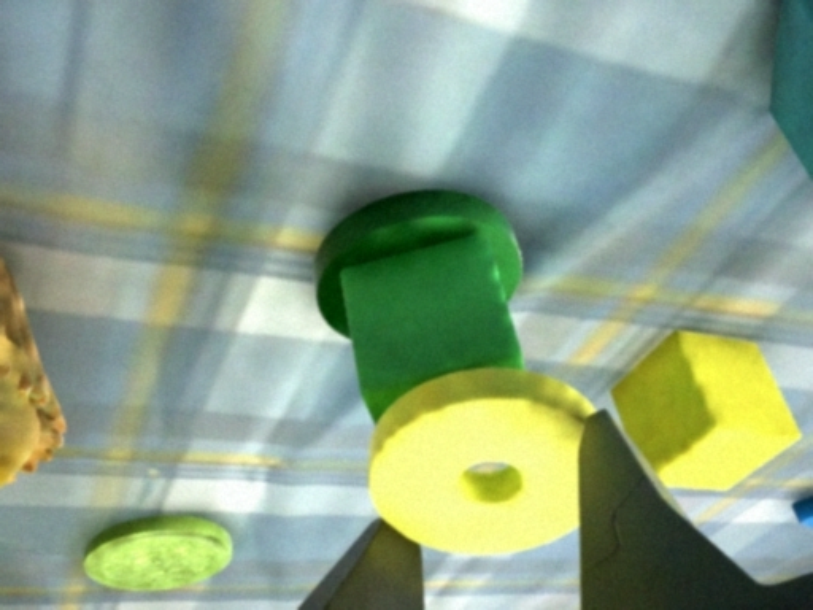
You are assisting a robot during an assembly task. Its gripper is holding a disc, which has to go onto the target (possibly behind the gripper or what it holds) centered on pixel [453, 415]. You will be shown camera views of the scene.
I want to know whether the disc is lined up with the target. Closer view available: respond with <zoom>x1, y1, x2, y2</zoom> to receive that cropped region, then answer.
<zoom>270, 220, 660, 610</zoom>
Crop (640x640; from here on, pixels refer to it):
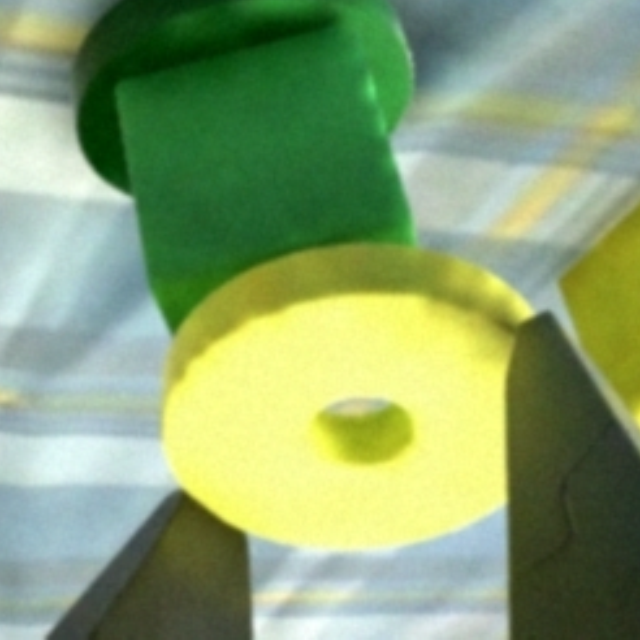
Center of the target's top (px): [300, 320]
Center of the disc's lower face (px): [354, 379]
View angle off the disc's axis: 49°
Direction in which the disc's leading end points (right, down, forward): [-0.02, -0.64, 0.77]
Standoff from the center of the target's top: 0.0081 m
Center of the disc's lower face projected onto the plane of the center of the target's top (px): [339, 318]

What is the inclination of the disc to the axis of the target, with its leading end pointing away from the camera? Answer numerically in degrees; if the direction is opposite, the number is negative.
14

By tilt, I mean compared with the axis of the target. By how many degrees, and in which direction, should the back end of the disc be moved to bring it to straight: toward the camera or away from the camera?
14°, away from the camera

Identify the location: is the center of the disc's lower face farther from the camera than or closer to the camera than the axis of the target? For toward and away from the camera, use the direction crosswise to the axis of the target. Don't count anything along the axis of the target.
Farther

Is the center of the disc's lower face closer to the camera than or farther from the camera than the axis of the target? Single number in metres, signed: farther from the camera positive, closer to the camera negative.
0.0017

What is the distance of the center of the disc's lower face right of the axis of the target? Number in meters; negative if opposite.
0.0045

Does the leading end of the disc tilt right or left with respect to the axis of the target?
Right

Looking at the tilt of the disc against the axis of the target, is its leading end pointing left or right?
Right
